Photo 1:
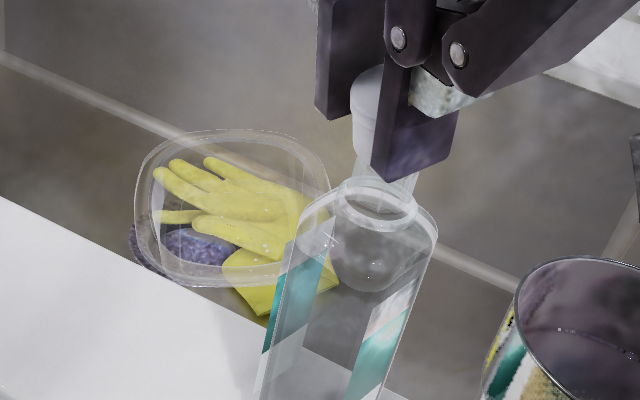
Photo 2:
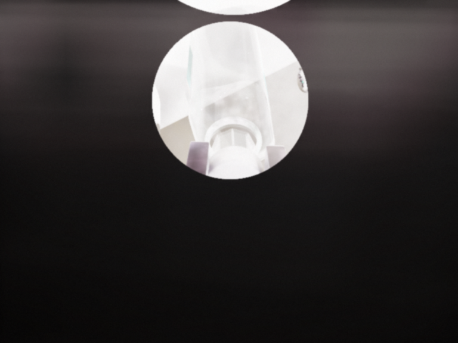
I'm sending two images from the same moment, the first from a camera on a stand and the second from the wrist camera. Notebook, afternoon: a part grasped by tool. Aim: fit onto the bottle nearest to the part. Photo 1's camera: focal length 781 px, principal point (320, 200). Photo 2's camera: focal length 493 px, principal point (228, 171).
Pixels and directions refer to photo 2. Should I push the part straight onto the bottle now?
Not yet. Tilt the part's back end 19° farther from the camera, pivoting on its leading end. Then push it straight on.
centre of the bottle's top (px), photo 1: (388, 164)
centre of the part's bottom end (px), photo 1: (394, 141)
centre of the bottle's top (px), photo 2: (234, 162)
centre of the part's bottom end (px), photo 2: (234, 173)
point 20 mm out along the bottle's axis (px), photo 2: (236, 195)
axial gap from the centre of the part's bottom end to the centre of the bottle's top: 8.0 mm
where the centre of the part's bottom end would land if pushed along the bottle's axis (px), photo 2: (233, 161)
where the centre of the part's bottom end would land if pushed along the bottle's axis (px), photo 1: (387, 165)
